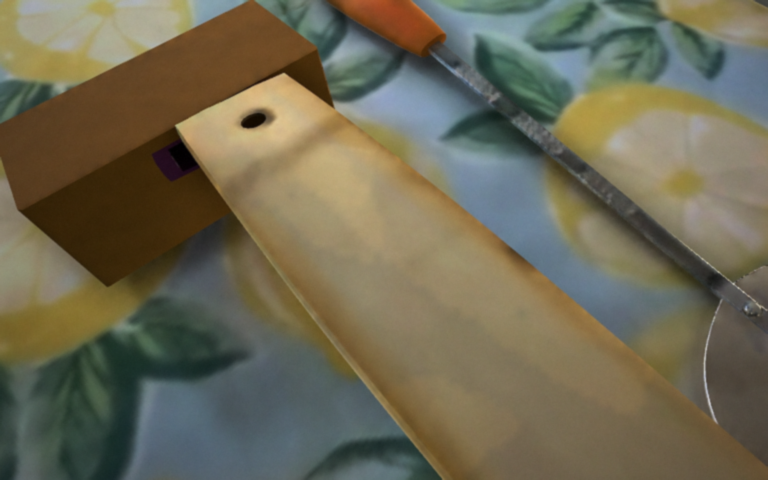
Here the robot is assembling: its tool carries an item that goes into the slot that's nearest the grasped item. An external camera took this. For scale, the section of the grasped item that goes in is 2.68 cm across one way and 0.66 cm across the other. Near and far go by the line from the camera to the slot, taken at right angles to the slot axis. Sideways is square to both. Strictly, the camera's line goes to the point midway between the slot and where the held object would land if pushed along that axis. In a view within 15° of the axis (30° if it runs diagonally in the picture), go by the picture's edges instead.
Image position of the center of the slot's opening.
[230, 131]
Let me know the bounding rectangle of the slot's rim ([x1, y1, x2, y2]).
[171, 91, 283, 170]
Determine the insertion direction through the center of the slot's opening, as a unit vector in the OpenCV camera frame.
[-0.59, -0.59, 0.55]
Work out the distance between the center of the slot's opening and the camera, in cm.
12.1 cm
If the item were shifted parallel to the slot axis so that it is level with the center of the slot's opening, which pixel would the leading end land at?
[229, 106]
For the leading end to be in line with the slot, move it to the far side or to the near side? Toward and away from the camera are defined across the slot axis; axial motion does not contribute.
far side
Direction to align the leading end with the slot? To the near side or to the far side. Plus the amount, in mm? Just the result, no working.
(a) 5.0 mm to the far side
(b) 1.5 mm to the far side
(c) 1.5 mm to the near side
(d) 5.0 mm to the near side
a
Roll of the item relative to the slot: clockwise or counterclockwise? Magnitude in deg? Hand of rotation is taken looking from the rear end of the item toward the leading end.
clockwise, 3 deg
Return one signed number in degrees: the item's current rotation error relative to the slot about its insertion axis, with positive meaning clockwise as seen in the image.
3
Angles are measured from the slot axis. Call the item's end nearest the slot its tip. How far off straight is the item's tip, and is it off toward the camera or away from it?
4°, away from the camera
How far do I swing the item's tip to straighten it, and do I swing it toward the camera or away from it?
4°, toward the camera
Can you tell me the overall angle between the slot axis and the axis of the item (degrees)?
4 deg
